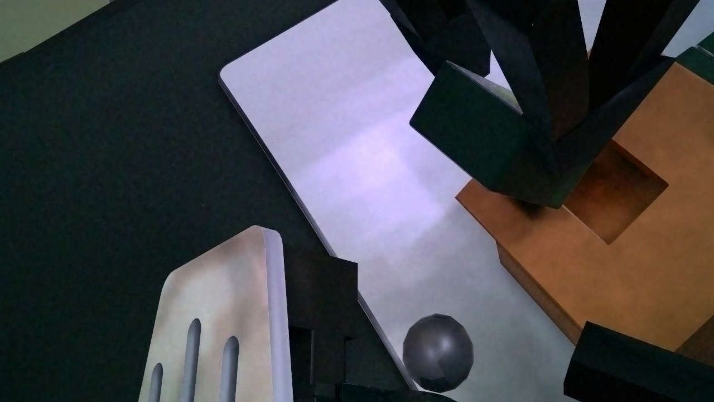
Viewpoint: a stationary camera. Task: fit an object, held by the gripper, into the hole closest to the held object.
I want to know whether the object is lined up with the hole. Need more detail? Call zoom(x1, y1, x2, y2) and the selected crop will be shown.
zoom(354, 0, 714, 360)
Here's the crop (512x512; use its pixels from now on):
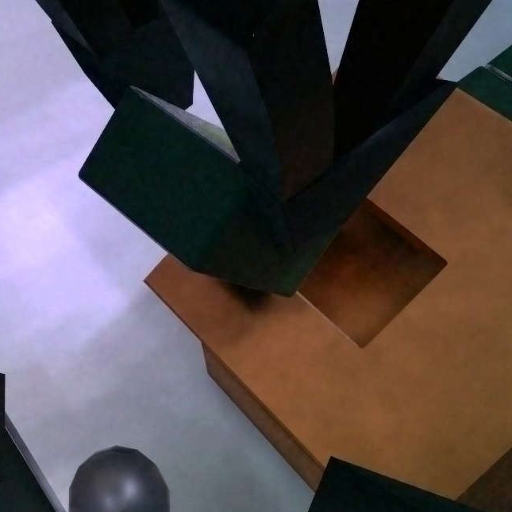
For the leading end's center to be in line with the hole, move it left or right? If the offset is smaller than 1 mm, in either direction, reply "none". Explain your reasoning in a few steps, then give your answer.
Leading end at (261, 213), hole at (334, 248)
Gap along the axis ≈ 13.2 mm
Pushed straight in, it lands at (285, 235)
Its miss has a component of 46.9 px left
Scale that way ≈ 4.63 px/mm
Offset = 46.9 / 4.63 = 10.1 mm
Answer: right
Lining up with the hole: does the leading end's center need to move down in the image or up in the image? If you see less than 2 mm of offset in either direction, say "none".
down
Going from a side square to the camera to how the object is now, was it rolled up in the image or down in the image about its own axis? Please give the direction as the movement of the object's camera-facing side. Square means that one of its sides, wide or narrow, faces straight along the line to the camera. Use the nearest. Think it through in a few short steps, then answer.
Across its leading end, its midline runs from (234, 254) to (289, 171)
Square to the camera, that would run from (242, 259) to (281, 167)
So it's rolled about 12° down in the image
Answer: down
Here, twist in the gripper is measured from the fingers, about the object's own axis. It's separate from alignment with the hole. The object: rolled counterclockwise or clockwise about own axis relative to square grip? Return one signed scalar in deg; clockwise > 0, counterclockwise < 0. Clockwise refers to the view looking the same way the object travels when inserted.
-4
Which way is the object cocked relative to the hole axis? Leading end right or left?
right
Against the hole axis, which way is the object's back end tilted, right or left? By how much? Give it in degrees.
left, 11°
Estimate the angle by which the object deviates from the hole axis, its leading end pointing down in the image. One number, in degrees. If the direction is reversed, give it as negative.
-5
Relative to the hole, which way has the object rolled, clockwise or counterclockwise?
counterclockwise
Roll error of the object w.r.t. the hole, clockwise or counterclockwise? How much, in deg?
counterclockwise, 4°
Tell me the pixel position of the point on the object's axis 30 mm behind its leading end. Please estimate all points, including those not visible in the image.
(175, 179)
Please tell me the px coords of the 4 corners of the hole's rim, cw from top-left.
(309, 153), (450, 261), (360, 351), (233, 236)
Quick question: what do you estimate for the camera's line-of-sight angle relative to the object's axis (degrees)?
35°
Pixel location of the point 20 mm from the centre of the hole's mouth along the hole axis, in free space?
(299, 214)
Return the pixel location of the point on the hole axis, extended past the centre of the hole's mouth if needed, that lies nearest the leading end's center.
(311, 226)
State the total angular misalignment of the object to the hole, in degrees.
12°
